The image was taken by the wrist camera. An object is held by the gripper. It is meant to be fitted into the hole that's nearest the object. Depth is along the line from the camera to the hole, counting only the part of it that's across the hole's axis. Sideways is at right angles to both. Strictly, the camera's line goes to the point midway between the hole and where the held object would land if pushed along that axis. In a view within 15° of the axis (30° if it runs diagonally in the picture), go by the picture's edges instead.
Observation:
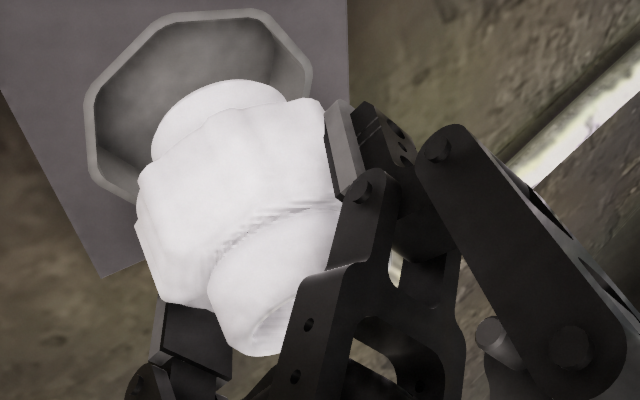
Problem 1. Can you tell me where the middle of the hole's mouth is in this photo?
[206, 120]
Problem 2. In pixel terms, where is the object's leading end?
[219, 128]
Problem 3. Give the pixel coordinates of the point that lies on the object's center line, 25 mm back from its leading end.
[250, 193]
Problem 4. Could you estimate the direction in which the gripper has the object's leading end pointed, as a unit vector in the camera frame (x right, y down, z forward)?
[-0.43, -0.77, 0.47]
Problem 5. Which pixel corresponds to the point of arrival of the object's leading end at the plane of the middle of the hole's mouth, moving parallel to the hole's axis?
[211, 117]
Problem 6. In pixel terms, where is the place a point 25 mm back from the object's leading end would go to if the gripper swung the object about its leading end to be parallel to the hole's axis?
[254, 179]
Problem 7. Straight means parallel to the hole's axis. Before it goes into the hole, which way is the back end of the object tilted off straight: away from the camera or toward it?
The back end is tilted 10° away from the camera.
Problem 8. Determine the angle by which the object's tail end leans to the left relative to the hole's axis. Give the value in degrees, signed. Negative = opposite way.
7
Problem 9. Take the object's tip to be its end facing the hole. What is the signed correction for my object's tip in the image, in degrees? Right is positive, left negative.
-7°
